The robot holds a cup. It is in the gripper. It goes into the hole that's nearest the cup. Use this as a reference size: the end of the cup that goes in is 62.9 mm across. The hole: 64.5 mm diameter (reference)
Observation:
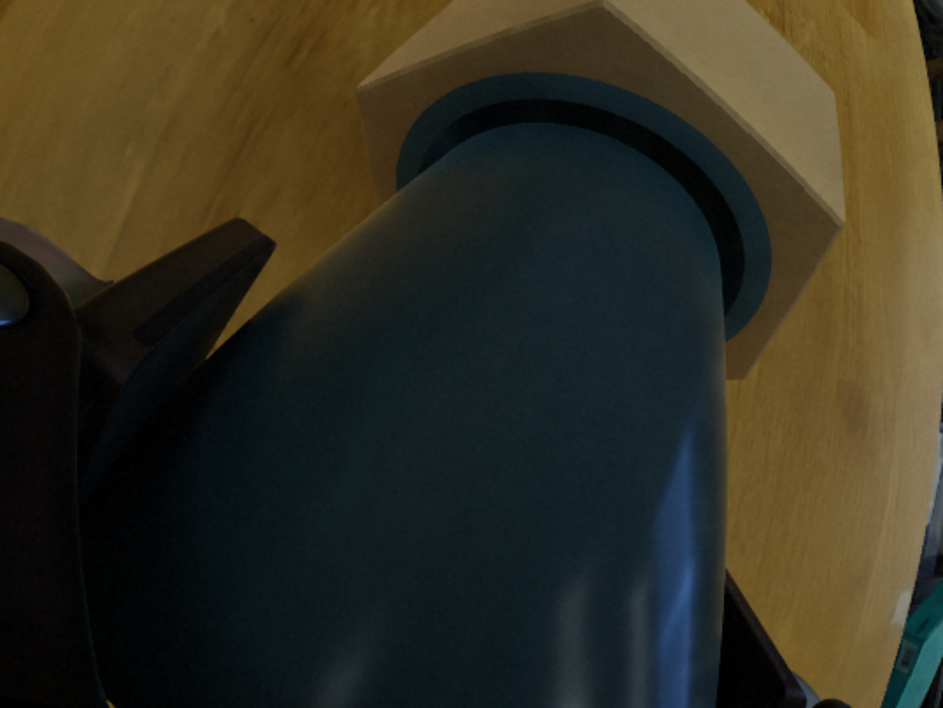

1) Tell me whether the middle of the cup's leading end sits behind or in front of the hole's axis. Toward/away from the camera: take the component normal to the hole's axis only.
In front

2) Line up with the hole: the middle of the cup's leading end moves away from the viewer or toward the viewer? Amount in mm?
Away, 3.2 mm

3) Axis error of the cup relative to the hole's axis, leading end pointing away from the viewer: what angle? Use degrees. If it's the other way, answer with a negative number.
6

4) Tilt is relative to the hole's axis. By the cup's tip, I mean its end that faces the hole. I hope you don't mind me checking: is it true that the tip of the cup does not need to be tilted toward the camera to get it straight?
No

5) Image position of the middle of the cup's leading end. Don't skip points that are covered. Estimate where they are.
(565, 256)

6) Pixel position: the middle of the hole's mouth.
(570, 248)

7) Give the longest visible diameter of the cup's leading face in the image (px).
305 px

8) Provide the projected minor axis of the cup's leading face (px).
223 px

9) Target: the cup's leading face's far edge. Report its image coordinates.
(528, 340)

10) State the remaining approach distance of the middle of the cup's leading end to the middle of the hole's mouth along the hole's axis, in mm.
4.9 mm

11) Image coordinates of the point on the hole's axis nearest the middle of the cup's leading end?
(562, 267)

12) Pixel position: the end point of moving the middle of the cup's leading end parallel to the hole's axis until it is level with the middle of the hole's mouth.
(573, 237)
